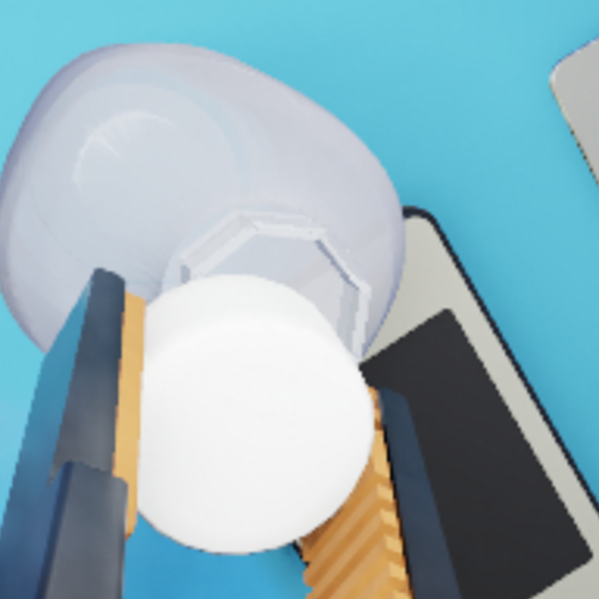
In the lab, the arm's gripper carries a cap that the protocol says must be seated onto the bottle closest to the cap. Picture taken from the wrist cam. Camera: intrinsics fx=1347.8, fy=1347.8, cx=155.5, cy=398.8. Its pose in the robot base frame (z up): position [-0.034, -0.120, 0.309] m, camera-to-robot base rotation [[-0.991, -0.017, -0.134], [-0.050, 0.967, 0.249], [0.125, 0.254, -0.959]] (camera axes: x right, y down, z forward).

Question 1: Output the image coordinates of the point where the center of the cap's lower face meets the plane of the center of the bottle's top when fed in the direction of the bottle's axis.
(218, 379)
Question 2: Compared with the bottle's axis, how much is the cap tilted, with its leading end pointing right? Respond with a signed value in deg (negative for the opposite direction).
1
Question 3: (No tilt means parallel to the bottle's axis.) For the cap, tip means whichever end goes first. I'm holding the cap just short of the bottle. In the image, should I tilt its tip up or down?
Down
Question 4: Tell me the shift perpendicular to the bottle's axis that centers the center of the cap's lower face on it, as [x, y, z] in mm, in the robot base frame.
[-6.9, -8.2, 0.0]
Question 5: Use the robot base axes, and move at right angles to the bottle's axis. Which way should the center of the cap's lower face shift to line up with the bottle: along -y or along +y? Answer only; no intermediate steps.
-y
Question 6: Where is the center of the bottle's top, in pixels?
(277, 317)
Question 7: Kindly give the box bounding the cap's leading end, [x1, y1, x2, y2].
[102, 271, 343, 494]
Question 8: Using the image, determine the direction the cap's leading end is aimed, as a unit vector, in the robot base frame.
[-0.01, -0.17, -0.99]
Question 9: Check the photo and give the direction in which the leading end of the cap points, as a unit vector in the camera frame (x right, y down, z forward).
[-0.11, -0.41, 0.90]
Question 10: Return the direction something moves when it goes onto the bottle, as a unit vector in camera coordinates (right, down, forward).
[-0.13, -0.25, 0.96]
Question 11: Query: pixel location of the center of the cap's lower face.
(224, 387)
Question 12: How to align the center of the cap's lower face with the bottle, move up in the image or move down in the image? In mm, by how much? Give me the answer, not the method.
Up, 7.8 mm
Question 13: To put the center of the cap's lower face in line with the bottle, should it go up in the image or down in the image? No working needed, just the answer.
Up
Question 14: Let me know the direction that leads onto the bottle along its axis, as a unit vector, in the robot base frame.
[0.00, 0.00, -1.00]
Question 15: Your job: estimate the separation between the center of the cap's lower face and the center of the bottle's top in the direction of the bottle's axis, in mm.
3.9 mm
